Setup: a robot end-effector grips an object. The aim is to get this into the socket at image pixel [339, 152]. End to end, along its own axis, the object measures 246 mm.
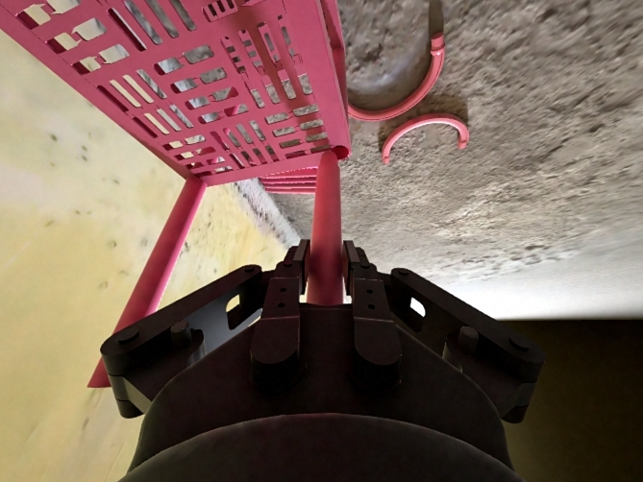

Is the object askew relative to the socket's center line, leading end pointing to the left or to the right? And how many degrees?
0°

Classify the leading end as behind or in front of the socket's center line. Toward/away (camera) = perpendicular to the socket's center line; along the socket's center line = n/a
behind

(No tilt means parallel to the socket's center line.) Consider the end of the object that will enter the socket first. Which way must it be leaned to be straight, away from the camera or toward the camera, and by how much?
Toward the camera, 9°

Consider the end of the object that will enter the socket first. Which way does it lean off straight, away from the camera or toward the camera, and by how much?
Away from the camera, 9°

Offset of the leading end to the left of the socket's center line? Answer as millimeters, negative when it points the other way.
12.3

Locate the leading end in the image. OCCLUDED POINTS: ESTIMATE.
(329, 157)

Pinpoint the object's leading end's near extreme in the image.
(328, 150)

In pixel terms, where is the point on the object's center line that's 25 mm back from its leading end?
(328, 171)

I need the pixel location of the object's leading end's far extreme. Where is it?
(329, 164)

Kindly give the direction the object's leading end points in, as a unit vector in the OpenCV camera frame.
[0.02, -0.76, 0.65]

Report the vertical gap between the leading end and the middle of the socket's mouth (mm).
5.0

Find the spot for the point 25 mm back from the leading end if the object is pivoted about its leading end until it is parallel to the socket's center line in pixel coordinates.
(328, 173)

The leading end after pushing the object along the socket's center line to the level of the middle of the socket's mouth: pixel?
(329, 154)
